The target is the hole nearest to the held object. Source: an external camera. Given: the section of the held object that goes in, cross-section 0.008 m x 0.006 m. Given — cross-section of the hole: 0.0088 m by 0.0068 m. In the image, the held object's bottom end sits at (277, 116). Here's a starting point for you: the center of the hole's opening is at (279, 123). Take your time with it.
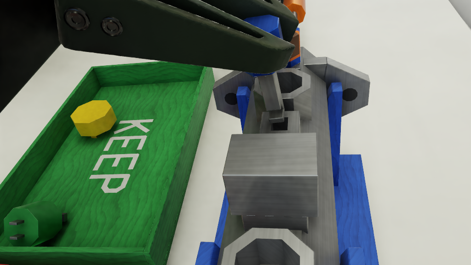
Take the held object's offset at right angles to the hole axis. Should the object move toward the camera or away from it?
toward
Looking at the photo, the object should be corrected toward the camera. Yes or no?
Yes
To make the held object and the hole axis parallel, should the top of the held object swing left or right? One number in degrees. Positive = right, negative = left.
6
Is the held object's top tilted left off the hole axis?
yes
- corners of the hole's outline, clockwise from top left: (272, 117), (288, 117), (287, 130), (270, 130)
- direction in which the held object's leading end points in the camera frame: [0.25, 0.72, 0.65]
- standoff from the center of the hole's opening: 1.3 mm
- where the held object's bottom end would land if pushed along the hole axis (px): (277, 119)
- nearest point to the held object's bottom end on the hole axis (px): (279, 121)
